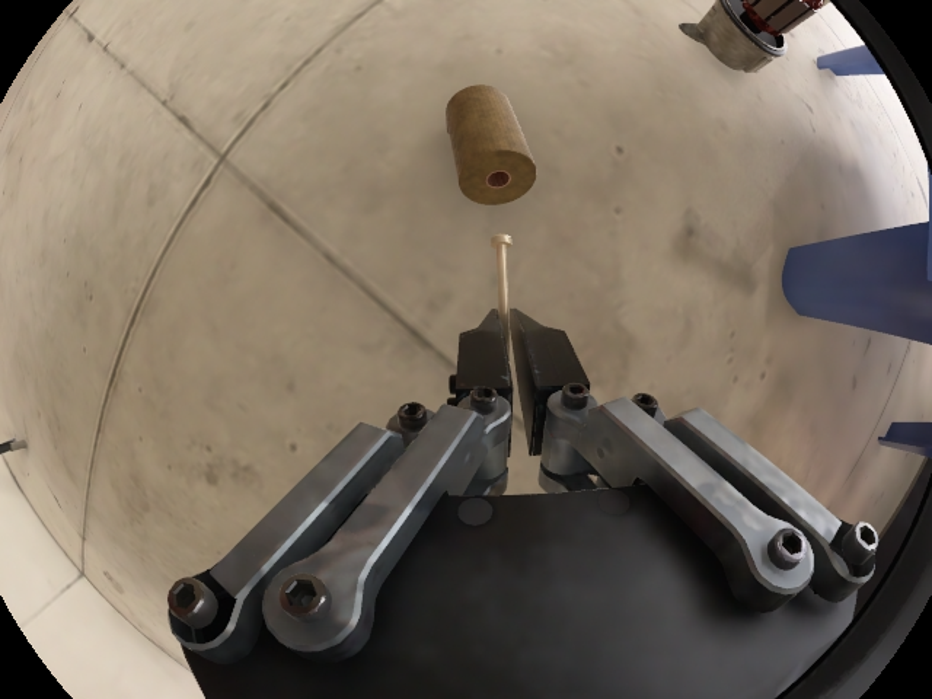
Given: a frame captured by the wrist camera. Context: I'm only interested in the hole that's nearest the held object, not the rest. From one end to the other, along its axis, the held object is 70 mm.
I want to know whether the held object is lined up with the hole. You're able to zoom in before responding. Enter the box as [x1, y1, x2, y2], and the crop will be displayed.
[420, 140, 610, 330]
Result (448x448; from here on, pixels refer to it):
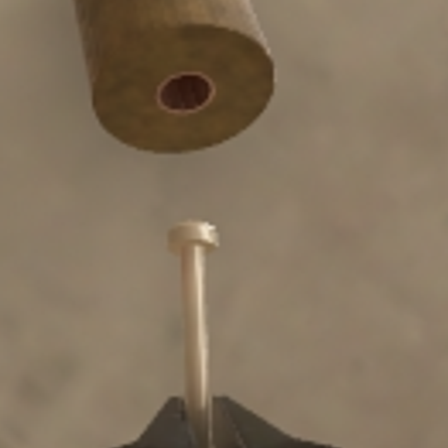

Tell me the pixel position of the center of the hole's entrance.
x=185, y=93

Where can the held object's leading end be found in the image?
x=190, y=228

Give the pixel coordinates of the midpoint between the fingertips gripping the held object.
x=195, y=408

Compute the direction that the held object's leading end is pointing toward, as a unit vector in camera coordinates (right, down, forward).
[-0.01, -1.00, 0.09]

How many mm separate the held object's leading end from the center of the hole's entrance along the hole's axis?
22.9 mm

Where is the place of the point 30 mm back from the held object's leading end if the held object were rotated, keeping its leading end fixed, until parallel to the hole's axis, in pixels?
x=228, y=393

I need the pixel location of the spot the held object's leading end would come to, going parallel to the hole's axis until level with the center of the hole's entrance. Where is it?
x=166, y=126

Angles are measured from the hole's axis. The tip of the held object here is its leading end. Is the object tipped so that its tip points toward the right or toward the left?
Its tip points toward the right.

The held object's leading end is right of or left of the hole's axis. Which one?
left

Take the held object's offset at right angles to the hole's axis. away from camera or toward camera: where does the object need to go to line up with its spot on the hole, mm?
toward camera, 7.2 mm

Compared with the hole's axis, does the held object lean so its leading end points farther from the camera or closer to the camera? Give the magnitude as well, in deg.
closer, 13 degrees

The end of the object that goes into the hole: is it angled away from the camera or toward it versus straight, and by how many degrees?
Toward the camera, 13°
